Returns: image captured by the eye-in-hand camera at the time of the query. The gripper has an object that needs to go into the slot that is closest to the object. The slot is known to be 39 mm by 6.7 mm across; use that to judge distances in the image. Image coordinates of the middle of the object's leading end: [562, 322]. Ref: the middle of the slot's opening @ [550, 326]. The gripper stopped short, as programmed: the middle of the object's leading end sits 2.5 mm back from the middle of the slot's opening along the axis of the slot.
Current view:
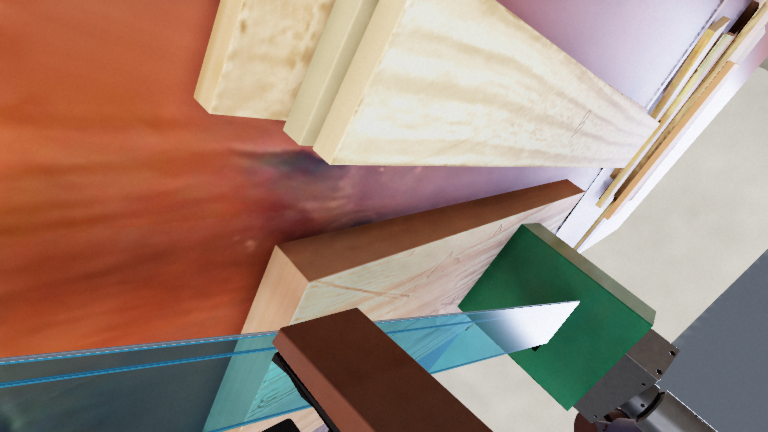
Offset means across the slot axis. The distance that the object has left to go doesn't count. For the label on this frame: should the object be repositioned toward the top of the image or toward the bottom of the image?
Bottom
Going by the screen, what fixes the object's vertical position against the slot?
Bring it lower
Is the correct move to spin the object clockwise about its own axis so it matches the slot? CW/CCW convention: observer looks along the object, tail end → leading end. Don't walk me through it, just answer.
yes
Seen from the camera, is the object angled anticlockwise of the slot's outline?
Yes
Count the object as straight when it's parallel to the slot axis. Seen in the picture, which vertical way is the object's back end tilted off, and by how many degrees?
Up, 6°
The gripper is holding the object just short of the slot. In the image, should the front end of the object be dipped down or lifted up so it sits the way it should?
up
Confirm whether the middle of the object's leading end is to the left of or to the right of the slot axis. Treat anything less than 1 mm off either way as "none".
right
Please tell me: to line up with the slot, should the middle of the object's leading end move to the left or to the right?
left
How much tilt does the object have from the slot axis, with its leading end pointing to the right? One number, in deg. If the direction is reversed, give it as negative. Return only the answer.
8
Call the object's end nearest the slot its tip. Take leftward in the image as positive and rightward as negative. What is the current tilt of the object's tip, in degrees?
-8°
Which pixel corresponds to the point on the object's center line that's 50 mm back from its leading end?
[529, 328]
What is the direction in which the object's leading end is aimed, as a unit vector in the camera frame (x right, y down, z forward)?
[0.65, 0.11, 0.75]
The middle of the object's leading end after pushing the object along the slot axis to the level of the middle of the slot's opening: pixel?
[563, 321]
